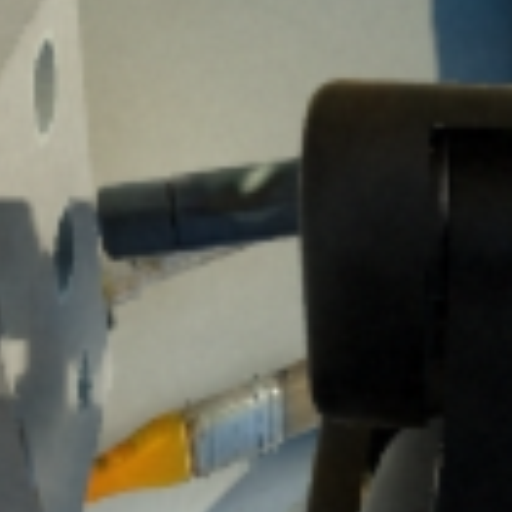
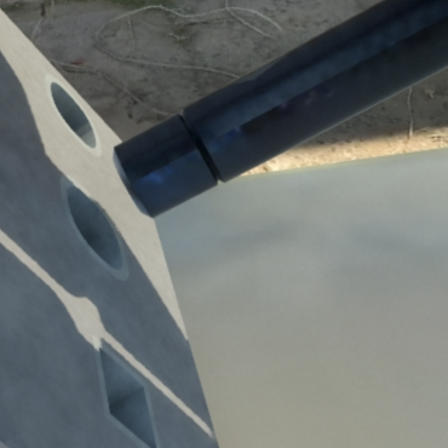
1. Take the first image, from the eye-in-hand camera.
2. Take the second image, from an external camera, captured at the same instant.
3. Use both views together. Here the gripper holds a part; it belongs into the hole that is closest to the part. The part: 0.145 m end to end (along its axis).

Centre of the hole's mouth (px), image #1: (64, 250)
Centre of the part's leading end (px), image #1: (99, 224)
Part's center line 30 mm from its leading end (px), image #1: (292, 197)
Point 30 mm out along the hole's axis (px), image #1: (255, 259)
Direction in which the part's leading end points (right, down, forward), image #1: [-0.98, 0.13, -0.17]
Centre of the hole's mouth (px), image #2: (94, 226)
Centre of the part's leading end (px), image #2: (126, 185)
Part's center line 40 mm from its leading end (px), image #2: (387, 48)
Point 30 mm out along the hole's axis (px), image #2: (282, 108)
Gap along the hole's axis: 6 mm
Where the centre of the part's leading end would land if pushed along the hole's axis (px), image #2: (93, 207)
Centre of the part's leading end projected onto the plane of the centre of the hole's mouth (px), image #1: (62, 222)
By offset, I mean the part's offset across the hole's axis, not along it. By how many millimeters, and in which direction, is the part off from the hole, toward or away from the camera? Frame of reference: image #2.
4 mm away from the camera
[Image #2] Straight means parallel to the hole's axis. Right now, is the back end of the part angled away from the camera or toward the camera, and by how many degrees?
Away from the camera, 10 degrees
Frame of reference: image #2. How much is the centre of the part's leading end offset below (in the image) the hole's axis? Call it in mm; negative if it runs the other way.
-2
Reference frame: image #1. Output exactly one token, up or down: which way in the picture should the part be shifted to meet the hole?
down
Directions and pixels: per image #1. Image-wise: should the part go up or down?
Down
